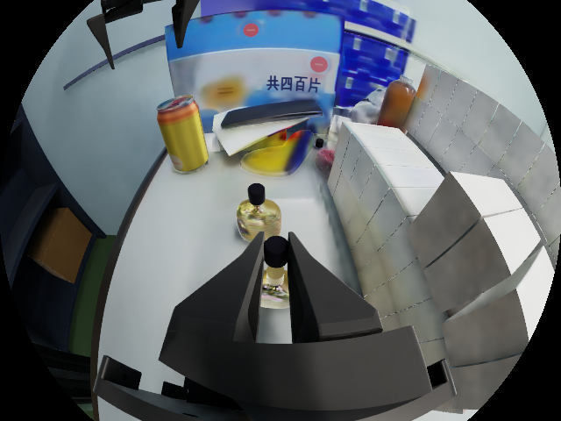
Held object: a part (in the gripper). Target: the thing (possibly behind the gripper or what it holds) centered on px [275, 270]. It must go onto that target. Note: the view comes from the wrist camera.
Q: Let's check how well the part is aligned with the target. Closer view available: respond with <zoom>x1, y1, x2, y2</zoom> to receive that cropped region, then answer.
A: <zoom>220, 220, 320, 320</zoom>
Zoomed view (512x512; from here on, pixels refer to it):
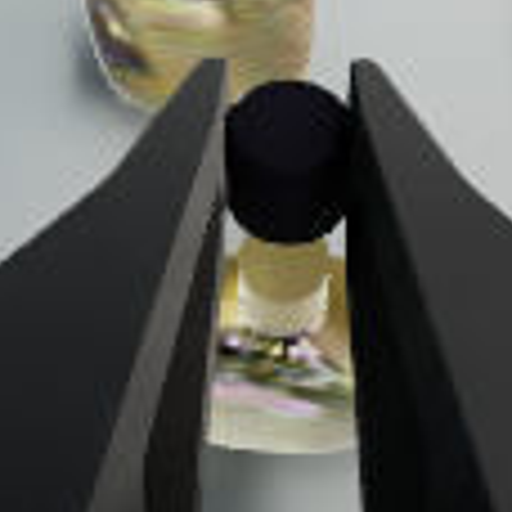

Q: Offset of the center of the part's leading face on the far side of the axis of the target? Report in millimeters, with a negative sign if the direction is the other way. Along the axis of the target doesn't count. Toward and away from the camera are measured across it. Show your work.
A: Lower end at [287, 196], target at [284, 259]
Gap along the axis ≈ 5.3 mm
Pushed straight on, it lands at [287, 214]
Its miss has a component of 45.5 px farther from the camera
Scale that way ≈ 7.29 px/mm
Offset = 45.5 / 7.29 = 6.2 mm
=> 6.2

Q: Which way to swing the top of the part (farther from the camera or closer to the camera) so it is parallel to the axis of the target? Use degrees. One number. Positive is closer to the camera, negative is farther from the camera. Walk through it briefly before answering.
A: Lower end at [287, 196]
10 mm back along its center line: [289, 144]
If it were straight, that would be at [288, 158]
The difference has a component of 14.2 px farther from the camera
At about 7.74 px/mm, that's 14.2 / 7.74 = 1.8 mm
Its top leans asin(1.8 / 10) = 10° that way, so its lower end points closer to the camera
=> 10

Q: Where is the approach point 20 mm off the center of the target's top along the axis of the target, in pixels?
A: [285, 189]

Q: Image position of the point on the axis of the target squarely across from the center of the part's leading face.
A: [284, 243]
